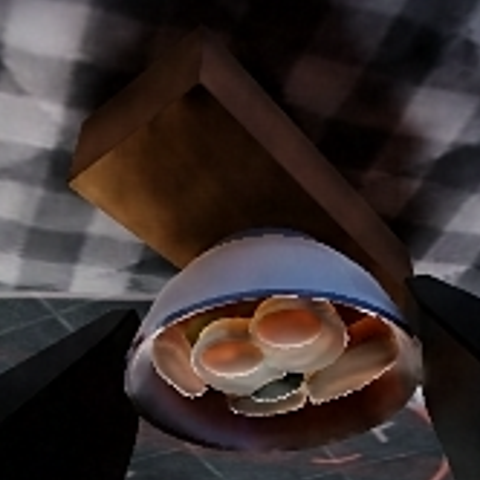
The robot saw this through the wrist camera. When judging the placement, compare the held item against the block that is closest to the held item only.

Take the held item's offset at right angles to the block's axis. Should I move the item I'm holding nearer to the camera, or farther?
I should move it nearer.
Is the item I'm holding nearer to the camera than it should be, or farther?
It's farther than it should be.
